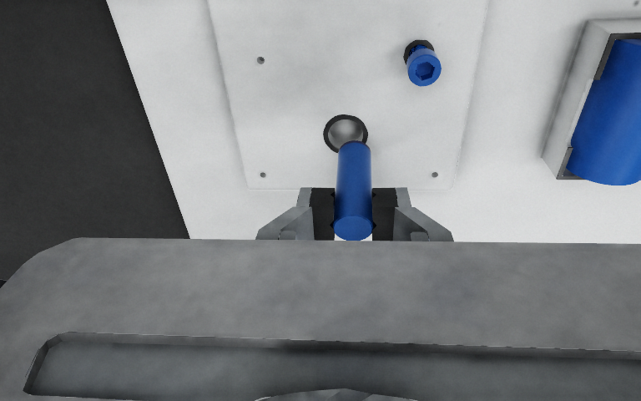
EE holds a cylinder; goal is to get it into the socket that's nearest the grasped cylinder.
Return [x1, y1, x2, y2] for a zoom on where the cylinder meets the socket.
[280, 100, 450, 270]
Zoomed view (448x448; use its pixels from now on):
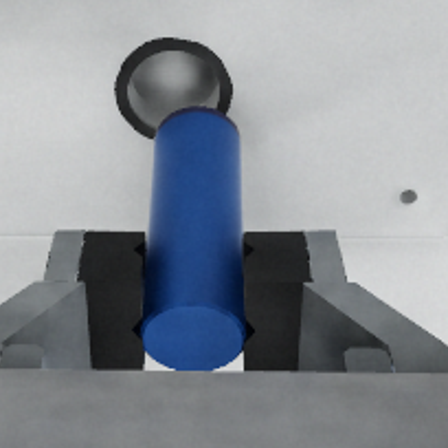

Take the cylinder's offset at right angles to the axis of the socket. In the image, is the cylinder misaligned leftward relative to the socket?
No

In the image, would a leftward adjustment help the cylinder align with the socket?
Yes

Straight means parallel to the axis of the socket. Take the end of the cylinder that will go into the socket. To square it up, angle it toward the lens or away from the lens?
Away from the lens

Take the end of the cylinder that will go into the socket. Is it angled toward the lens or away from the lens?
Toward the lens

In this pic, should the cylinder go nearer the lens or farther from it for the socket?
Nearer

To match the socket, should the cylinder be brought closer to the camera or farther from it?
Closer

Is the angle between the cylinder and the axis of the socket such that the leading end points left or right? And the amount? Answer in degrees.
left, 0.2 degrees
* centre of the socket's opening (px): [173, 92]
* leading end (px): [197, 140]
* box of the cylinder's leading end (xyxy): [154, 104, 240, 174]
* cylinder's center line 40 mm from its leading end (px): [194, 291]
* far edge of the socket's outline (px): [172, 133]
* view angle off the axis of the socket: 28.4 degrees
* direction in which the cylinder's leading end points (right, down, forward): [0.08, -0.68, 0.73]
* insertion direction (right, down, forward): [0.08, -0.61, 0.79]
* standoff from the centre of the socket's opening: 5 mm
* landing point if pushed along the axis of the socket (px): [197, 126]
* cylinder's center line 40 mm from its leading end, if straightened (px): [194, 274]
